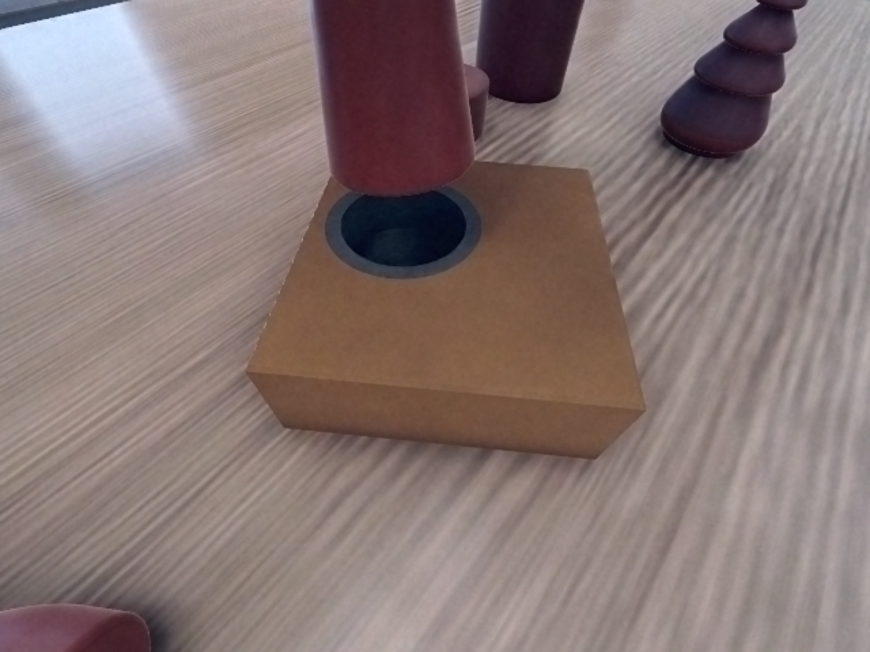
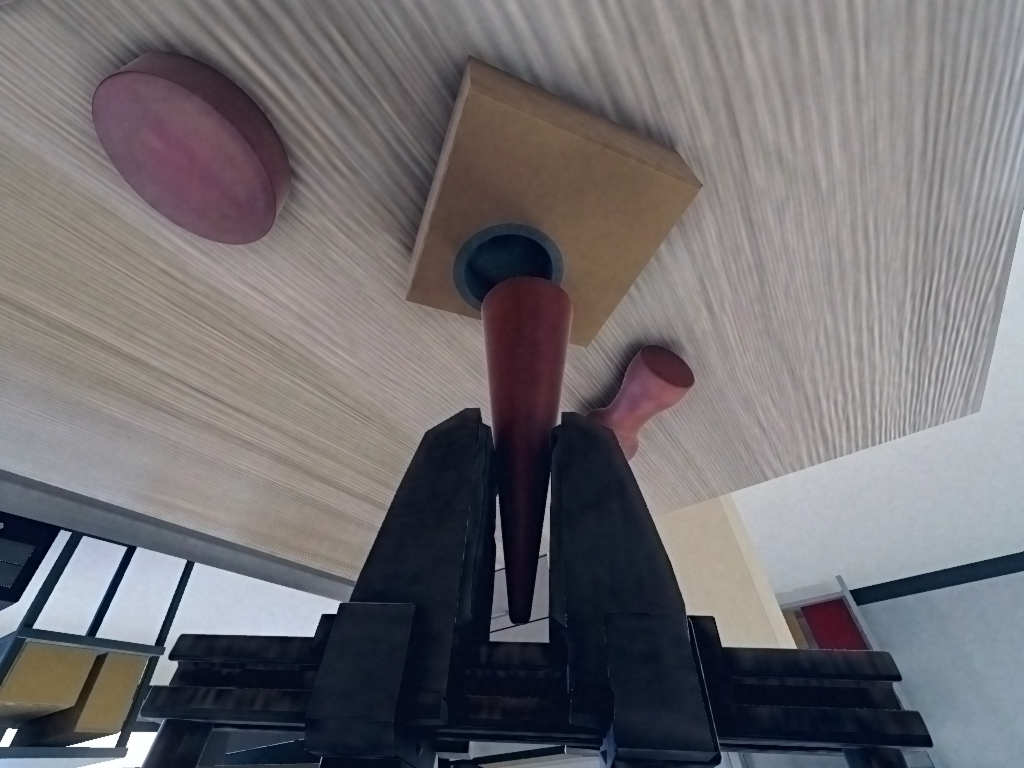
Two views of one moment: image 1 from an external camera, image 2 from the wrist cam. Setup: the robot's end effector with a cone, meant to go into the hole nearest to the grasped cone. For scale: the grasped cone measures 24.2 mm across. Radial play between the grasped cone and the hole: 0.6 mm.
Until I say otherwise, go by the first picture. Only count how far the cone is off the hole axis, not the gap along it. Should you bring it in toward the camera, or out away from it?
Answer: Out away from it
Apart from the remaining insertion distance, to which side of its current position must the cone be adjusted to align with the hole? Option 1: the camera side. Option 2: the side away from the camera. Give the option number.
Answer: 2
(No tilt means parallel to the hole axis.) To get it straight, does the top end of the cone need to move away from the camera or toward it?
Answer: Toward
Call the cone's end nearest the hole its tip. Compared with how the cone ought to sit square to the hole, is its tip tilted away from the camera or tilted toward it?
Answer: Toward it
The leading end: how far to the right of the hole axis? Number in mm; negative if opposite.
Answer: 0.2
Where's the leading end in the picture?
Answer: x=402, y=158
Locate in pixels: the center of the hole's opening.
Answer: x=403, y=222
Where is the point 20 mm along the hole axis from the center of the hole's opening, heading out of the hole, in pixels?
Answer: x=399, y=124
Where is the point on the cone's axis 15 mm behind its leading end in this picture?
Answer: x=388, y=53
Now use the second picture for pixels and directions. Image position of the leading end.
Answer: x=526, y=311
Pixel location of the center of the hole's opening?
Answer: x=508, y=274
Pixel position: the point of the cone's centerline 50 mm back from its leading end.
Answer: x=524, y=486
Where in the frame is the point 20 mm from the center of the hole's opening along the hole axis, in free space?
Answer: x=514, y=320
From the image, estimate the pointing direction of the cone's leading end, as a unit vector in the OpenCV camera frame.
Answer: [0.03, -0.79, 0.61]
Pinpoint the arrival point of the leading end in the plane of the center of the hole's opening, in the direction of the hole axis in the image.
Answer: x=521, y=275
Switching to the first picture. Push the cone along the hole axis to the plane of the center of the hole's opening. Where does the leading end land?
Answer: x=405, y=234
